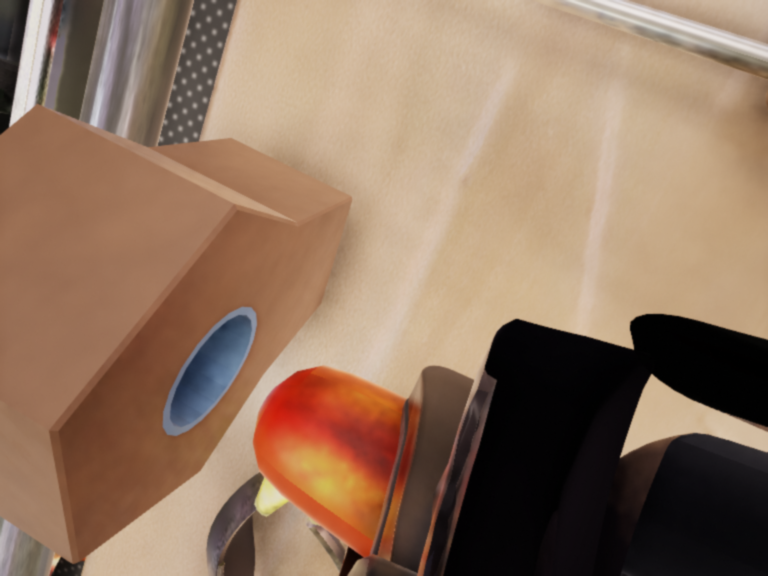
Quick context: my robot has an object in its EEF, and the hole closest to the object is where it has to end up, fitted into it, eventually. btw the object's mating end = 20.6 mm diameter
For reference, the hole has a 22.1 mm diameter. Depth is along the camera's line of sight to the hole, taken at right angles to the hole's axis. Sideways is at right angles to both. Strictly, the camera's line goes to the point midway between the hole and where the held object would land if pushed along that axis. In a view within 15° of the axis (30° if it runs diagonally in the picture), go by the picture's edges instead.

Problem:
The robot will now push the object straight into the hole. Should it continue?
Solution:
No. Tilt the object's back end 3° away from the camera, pivoting on its leading end. Shift the object 14.7 mm away from the camera. Then guide it straight in.
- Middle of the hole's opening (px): (214, 370)
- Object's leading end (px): (270, 401)
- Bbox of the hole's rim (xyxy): [169, 315, 251, 426]
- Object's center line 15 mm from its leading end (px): (358, 455)
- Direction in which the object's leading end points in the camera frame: [-0.87, -0.46, 0.19]
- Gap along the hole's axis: 15.1 mm
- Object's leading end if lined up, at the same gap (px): (286, 410)
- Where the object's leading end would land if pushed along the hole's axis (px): (184, 353)
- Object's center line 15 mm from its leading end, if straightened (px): (359, 452)
